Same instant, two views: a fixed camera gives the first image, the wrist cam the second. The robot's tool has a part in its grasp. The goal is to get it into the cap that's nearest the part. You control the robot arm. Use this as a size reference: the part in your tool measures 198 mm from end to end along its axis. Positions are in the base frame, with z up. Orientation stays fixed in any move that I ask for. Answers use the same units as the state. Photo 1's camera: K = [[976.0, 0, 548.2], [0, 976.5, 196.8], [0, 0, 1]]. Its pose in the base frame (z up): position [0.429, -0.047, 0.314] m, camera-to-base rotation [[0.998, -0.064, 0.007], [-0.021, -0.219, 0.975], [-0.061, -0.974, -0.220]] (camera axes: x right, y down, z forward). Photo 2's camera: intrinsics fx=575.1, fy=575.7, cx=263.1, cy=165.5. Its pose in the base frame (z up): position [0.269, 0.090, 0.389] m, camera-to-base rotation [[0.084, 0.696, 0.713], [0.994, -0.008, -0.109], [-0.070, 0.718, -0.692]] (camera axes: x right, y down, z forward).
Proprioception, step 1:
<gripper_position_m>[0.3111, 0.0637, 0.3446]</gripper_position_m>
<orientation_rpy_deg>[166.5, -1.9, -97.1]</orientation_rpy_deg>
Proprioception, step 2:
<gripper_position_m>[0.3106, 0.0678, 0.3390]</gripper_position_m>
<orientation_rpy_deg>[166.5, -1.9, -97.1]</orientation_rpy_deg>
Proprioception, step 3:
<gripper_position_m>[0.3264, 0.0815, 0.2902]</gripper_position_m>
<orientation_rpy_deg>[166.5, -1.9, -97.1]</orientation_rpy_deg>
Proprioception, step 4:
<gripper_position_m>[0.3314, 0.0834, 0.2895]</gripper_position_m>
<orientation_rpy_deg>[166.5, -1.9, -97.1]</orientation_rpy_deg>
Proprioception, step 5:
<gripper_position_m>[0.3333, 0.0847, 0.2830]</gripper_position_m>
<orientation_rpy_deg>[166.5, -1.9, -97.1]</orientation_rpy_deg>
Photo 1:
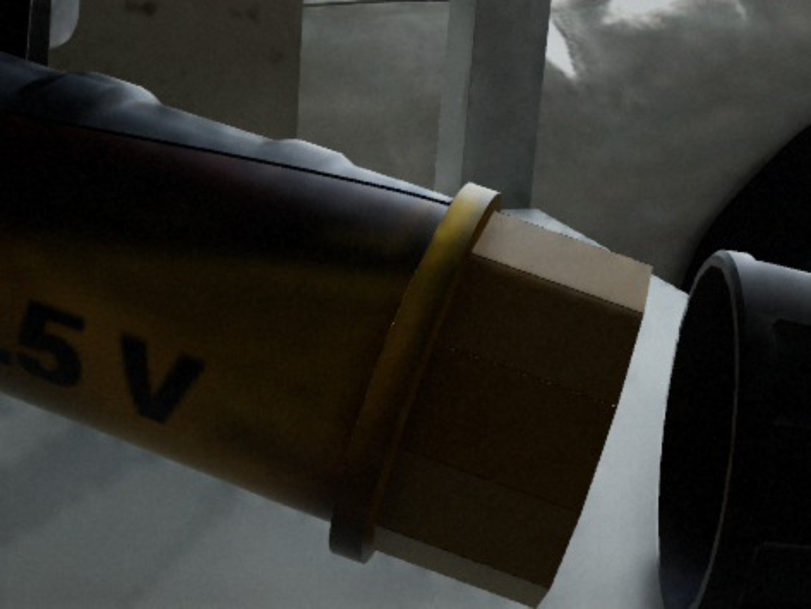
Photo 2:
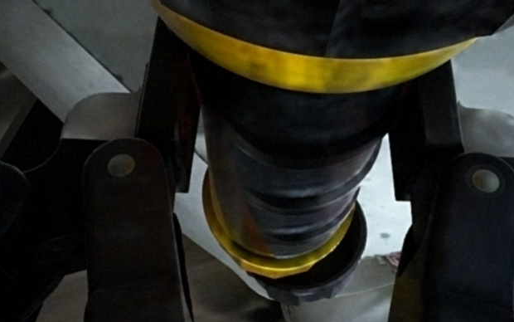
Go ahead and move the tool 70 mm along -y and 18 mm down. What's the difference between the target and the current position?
[0.0000, -0.0700, -0.0180]
